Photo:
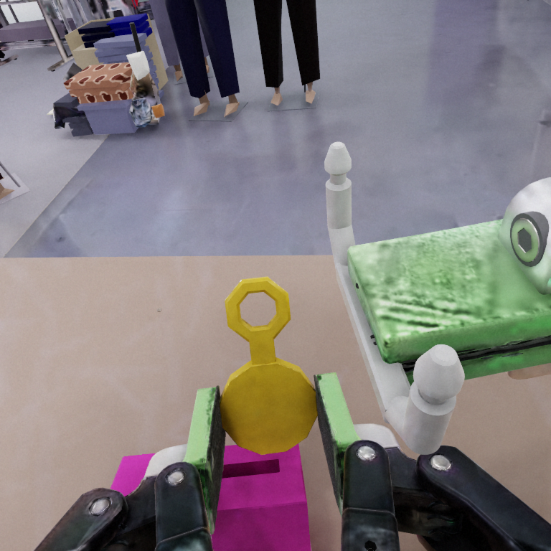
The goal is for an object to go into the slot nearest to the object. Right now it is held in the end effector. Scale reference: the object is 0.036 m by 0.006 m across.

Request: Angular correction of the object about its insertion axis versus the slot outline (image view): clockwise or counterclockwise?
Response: clockwise
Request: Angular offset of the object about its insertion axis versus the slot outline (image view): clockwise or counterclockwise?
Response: counterclockwise
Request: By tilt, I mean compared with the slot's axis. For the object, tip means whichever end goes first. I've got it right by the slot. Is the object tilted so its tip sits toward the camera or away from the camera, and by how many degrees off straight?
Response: Tip toward the camera, 10°
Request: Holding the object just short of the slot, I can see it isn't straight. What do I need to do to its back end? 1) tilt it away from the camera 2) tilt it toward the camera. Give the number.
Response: 2
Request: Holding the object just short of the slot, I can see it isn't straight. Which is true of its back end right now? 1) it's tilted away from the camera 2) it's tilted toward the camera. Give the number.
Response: 1
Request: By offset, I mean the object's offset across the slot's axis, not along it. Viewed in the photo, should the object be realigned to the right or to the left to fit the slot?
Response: Left
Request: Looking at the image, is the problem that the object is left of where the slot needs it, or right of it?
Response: It's right of it.
